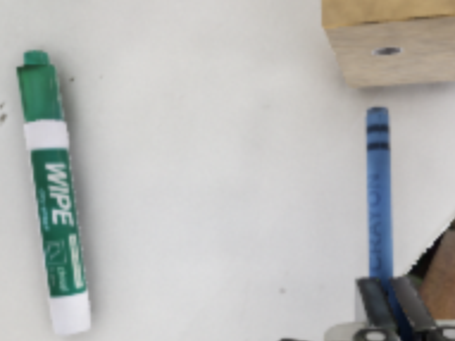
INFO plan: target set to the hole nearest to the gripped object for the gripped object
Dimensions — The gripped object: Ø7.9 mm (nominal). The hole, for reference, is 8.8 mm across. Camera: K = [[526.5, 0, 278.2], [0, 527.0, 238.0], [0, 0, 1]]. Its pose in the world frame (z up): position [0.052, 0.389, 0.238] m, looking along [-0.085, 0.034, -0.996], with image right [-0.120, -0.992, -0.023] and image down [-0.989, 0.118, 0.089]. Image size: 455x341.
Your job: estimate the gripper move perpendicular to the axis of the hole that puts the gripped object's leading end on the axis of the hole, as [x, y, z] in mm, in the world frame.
[-0.3, -3.4, 0.7]
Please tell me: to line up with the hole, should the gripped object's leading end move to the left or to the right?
Right
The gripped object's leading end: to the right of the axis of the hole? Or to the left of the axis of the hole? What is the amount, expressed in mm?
3.5 mm left
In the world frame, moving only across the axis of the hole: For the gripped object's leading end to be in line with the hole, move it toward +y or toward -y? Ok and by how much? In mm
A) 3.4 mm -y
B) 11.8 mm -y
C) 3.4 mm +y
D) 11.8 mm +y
A
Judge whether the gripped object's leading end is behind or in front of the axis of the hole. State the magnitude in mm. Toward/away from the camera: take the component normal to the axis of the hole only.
Unclear from this view: somewhere between 3.0 mm in front and 11.0 mm behind. A closer look or another angle would help.
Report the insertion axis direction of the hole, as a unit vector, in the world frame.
[1.00, -0.09, 0.00]
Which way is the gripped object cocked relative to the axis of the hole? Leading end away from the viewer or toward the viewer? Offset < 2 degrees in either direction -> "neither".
Away
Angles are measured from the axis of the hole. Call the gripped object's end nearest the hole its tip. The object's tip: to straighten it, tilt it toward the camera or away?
Toward, by 10°.
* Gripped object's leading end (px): (377, 109)
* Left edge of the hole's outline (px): (373, 52)
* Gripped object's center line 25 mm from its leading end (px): (378, 183)
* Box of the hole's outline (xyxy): [373, 47, 401, 54]
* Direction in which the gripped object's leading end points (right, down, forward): [-0.01, -1.00, 0.09]
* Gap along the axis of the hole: 18.5 mm
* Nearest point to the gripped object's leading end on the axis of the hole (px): (387, 108)
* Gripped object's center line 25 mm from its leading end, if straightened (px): (378, 185)
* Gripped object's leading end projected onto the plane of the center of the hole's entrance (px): (376, 52)
